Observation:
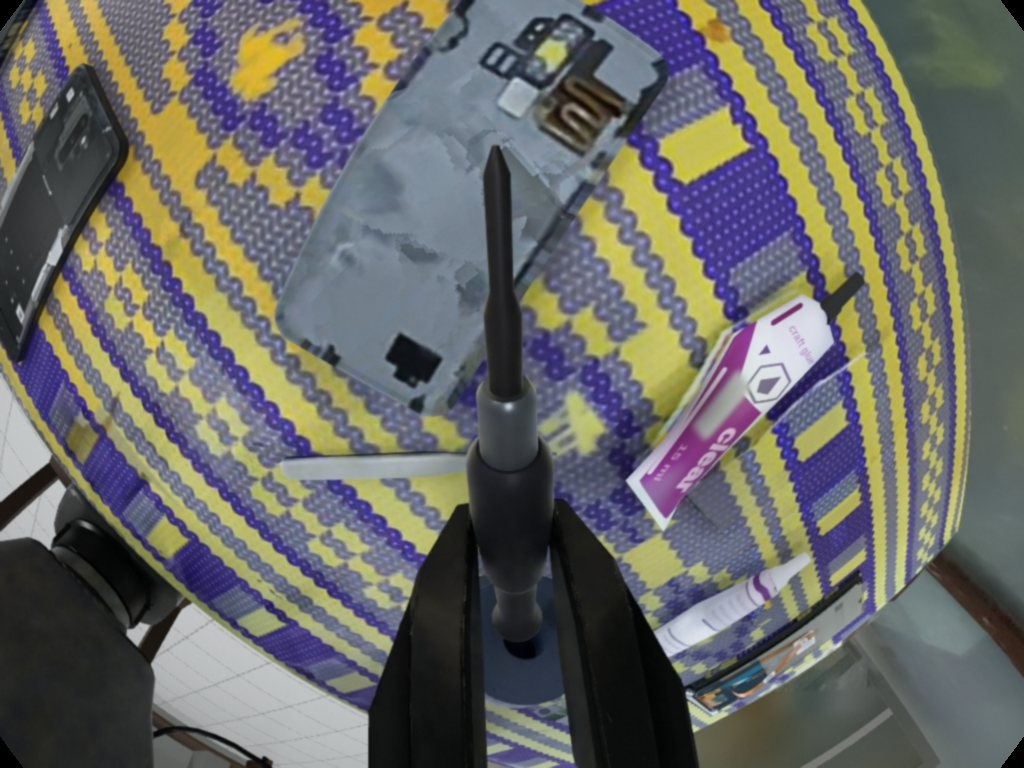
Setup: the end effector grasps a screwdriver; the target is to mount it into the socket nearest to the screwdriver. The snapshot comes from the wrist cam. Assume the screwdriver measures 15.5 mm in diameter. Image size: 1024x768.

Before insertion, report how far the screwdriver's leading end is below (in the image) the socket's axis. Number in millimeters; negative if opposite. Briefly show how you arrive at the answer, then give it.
Leading end at (517, 619), socket at (525, 638)
Gap along the axis ≈ 21.2 mm
Pushed straight in, it lands at (511, 632)
Its miss has a component of 5.3 px up in the image
Scale that way ≈ 2.58 px/mm
Offset = 5.3 / 2.58 = 2.1 mm
=> -2.1
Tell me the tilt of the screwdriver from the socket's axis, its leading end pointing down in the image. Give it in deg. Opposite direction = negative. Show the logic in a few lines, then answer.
Leading end at (517, 619)
50 mm back along its center line: (514, 562)
If it were straight, that would be at (541, 566)
The difference has a component of 4.2 px up in the image
At about 4.22 px/mm, that's 4.2 / 4.22 = 1.0 mm
Its rear end leans asin(1.0 / 50) = 1° that way, so its leading end points down in the image
=> 1
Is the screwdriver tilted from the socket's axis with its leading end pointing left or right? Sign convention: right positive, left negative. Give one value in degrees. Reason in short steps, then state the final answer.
Leading end at (517, 619)
50 mm back along its center line: (514, 562)
If it were straight, that would be at (541, 566)
The difference has a component of 26.5 px left
At about 4.62 px/mm, that's 26.5 / 4.62 = 5.7 mm
Its rear end leans asin(5.7 / 50) = 7° that way, so its leading end points right
=> 7
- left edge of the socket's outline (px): (502, 637)
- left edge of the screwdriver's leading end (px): (492, 619)
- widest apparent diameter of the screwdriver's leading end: 49 px
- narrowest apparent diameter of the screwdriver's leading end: 45 px
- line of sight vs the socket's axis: 13°
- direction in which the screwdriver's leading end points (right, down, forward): [0.02, 0.72, 0.69]
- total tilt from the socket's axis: 7°
